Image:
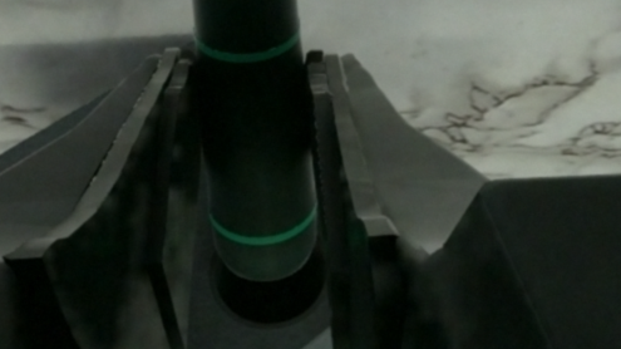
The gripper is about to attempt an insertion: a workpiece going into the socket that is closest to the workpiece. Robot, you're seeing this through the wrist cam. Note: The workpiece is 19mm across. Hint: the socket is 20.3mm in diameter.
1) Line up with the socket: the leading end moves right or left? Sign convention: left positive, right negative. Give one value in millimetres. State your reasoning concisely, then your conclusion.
Leading end at (266,249), socket at (270,270)
Gap along the axis ≈ 2.2 mm
Pushed straight in, it lands at (267,255)
Its miss has a component of 1.8 px left
Scale that way ≈ 5.46 px/mm
Offset = 1.8 / 5.46 = 0.3 mm
=> -0.3

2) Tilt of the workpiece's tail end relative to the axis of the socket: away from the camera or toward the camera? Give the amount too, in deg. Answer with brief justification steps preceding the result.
Leading end at (266,249)
50 mm back along its center line: (246,20)
If it were straight, that would be at (251,77)
The difference has a component of 64.1 px away from the camera
At about 5.13 px/mm, that's 64.1 / 5.13 = 12.5 mm
Its tail end leans asin(12.5 / 50) = 14° that way, so its leading end points toward the camera
=> Away, 14 degrees

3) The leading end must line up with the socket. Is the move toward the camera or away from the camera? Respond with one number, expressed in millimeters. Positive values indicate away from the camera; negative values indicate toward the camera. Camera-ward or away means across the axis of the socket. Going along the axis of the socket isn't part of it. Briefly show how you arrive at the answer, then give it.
Leading end at (266,249), socket at (270,270)
Gap along the axis ≈ 2.2 mm
Pushed straight in, it lands at (267,255)
Its miss has a component of 15.4 px away from the camera
Scale that way ≈ 4.92 px/mm
Offset = 15.4 / 4.92 = 3.1 mm
=> -3.1
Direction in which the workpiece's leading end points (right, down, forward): [0.03, 0.82, 0.57]
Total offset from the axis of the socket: 3.1 mm
